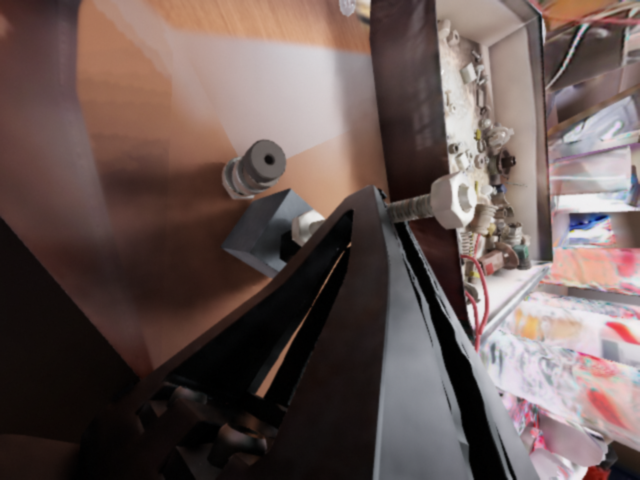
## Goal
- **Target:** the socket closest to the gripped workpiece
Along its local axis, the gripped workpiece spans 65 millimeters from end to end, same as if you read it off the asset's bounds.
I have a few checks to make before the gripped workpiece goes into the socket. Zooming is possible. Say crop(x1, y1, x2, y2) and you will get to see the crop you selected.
crop(240, 120, 470, 350)
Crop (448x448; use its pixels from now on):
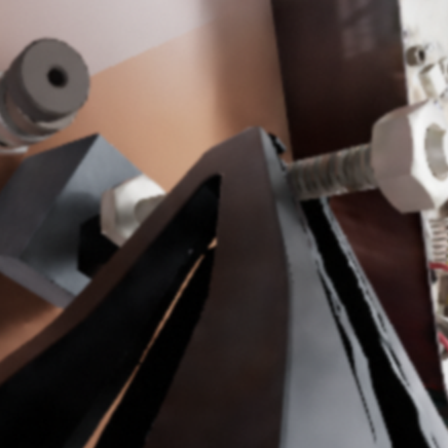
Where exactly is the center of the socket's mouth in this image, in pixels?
x=113, y=248
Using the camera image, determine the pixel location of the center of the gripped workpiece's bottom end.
x=128, y=215
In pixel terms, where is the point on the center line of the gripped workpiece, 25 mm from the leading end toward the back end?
x=205, y=200
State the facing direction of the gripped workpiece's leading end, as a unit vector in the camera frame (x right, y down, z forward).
[-0.60, 0.08, 0.80]
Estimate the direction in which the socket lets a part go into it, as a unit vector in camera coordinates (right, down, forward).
[-0.57, -0.02, 0.82]
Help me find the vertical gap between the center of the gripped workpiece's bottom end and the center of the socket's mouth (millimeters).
8.4
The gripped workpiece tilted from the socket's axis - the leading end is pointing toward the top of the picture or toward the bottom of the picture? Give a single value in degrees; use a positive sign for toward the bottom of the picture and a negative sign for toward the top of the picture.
6
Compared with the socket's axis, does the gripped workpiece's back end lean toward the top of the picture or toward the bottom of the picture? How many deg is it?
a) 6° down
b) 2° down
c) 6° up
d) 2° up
c
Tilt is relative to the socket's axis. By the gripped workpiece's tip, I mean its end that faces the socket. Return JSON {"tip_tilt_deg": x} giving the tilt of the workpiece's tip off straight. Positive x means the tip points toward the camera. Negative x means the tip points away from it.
{"tip_tilt_deg": 2}
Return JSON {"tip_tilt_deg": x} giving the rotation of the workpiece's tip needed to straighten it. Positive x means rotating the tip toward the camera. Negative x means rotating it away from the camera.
{"tip_tilt_deg": -2}
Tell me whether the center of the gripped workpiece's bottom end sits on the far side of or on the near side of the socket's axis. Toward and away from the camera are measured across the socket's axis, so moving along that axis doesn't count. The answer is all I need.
near side
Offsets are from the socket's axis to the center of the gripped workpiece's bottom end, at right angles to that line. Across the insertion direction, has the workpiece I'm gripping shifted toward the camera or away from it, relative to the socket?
It has shifted toward the camera.
